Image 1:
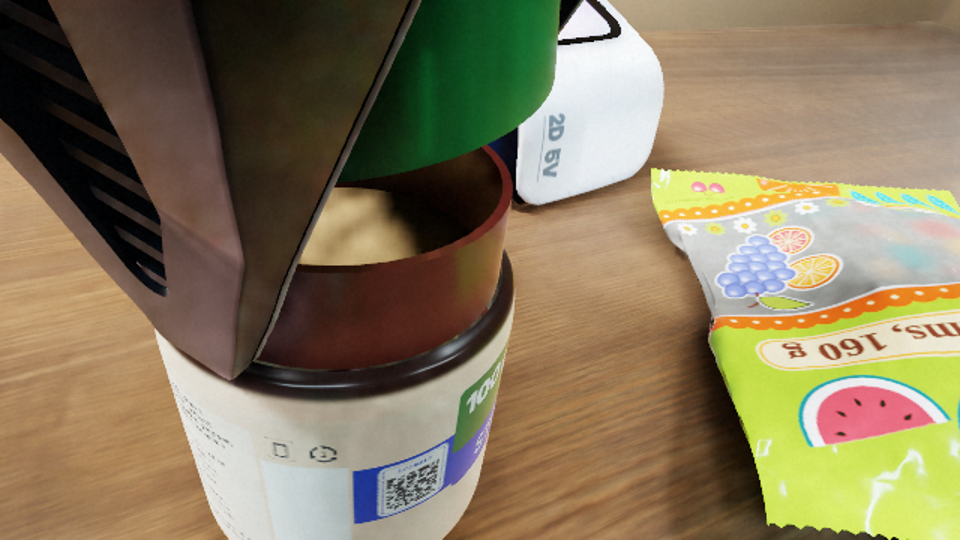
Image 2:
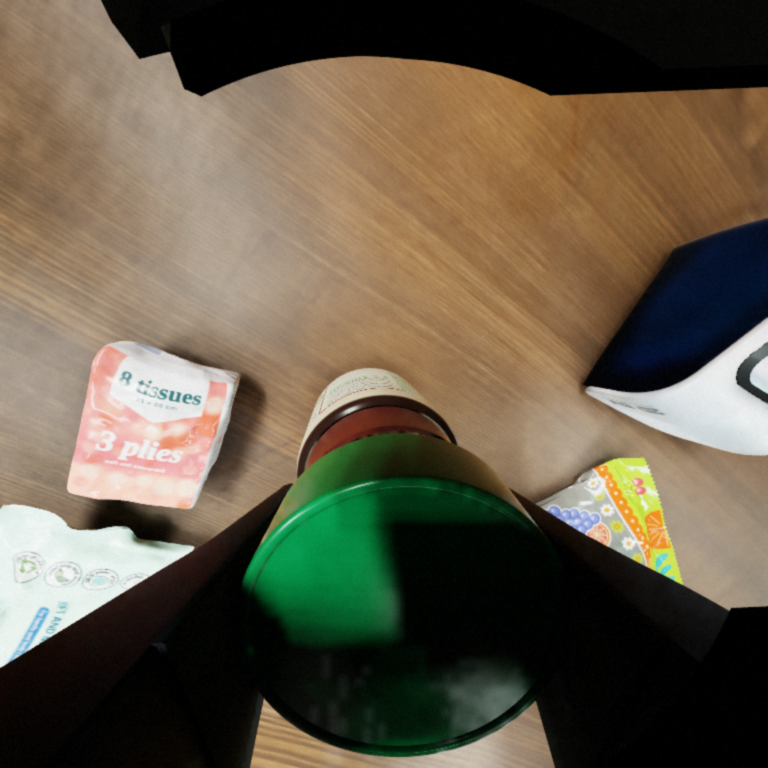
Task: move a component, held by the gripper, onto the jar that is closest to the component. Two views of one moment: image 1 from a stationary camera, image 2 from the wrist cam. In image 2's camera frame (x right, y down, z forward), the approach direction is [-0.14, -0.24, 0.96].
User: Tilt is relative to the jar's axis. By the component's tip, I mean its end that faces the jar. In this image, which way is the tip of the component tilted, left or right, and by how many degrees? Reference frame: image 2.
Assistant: Right, 6 degrees

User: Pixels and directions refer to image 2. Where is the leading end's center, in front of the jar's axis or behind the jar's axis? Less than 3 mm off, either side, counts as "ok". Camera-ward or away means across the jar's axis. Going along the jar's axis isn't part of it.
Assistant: ok

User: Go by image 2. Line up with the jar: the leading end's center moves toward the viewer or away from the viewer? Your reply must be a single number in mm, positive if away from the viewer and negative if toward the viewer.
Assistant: 0

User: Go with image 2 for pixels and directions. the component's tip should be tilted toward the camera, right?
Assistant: yes

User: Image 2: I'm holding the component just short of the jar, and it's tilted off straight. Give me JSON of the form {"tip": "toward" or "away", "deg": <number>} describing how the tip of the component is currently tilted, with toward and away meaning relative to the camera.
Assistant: {"tip": "away", "deg": 5}

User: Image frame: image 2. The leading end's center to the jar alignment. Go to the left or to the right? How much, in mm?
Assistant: 1 mm right
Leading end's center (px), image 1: (333, 65)
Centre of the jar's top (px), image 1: (341, 167)
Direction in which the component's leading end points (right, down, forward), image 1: [0.00, 0.75, 0.66]
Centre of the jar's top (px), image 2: (390, 509)
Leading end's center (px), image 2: (398, 552)
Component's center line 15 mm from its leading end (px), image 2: (403, 606)
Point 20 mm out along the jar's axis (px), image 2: (402, 561)
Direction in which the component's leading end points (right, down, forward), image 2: [-0.02, -0.18, 0.98]
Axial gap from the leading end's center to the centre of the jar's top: 18 mm
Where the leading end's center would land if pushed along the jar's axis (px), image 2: (388, 508)
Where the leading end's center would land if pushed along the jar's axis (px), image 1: (337, 168)

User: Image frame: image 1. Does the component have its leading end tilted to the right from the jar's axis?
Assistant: Yes

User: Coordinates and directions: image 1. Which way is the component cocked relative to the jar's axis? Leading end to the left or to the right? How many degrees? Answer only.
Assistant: 7° right
